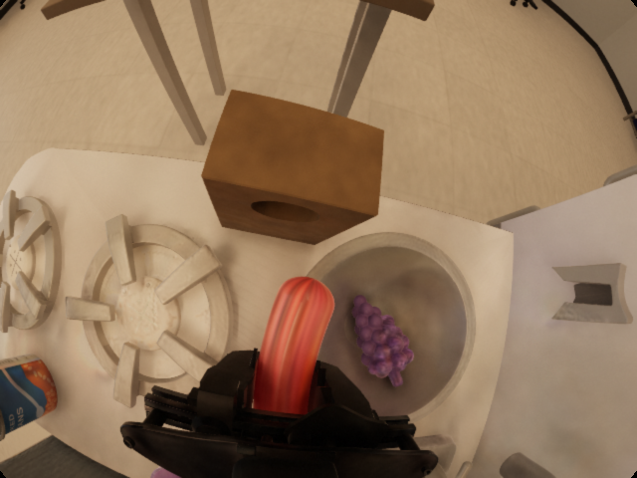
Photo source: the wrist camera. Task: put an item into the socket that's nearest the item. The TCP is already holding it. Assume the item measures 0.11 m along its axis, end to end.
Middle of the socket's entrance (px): (284, 212)
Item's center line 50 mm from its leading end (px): (292, 381)
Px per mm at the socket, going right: 2.3
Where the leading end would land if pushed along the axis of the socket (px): (315, 219)

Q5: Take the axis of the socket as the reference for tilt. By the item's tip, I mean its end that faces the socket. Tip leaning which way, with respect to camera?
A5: Toward the camera.

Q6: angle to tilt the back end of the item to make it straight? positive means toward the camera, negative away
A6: +5°

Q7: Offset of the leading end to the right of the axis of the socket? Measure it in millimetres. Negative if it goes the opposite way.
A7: 14.2

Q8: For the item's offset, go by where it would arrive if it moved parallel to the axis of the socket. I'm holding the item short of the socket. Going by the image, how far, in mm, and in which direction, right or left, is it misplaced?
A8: 14.2 mm, right

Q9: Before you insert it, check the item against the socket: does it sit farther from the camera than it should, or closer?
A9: Farther

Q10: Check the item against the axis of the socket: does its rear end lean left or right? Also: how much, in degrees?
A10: Right, 1 deg
